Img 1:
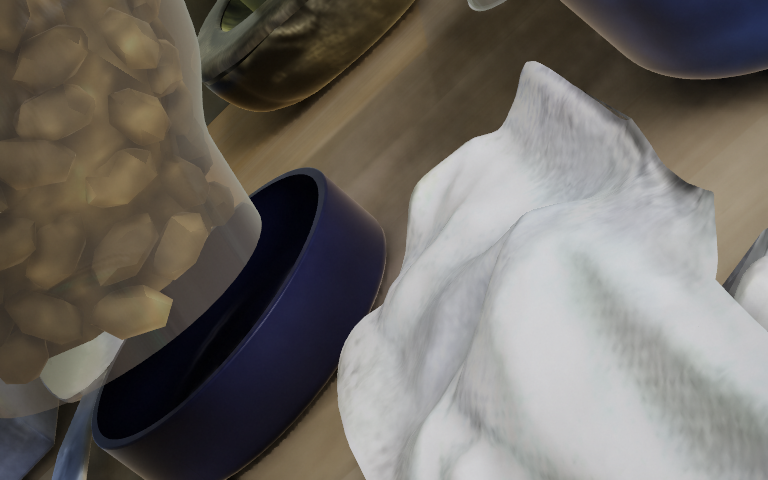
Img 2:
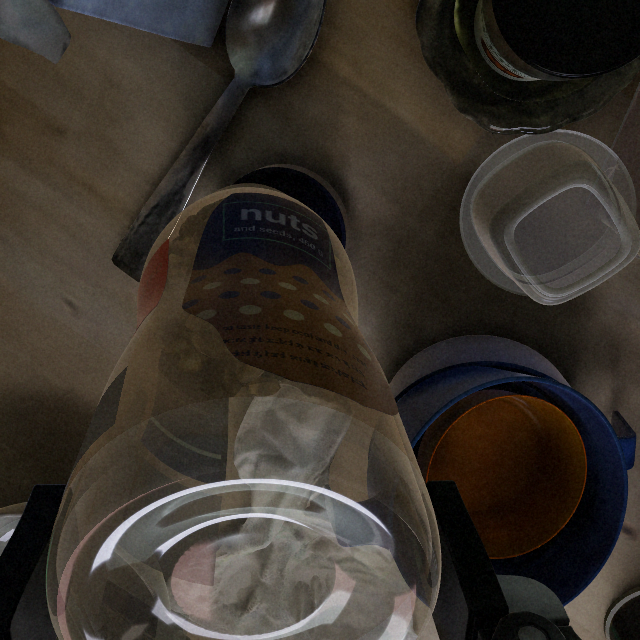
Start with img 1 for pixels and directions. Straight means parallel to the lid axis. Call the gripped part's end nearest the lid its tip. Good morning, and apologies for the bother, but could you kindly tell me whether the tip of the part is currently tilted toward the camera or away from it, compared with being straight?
Away

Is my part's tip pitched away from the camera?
Yes.

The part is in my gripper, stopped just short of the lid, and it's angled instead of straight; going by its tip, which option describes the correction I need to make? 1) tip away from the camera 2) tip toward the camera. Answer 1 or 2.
2

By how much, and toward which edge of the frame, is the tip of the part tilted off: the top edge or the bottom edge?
15° toward the bottom edge

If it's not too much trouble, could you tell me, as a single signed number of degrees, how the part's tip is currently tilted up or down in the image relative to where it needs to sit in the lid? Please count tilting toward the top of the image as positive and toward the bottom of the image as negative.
-15°

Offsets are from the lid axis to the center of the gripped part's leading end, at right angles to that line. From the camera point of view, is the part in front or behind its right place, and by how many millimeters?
In front, 4.2 mm

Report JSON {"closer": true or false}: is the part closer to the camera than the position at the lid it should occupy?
{"closer": true}

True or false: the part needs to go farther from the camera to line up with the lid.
True

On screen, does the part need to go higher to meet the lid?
Yes

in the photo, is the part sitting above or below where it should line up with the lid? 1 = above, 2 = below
2
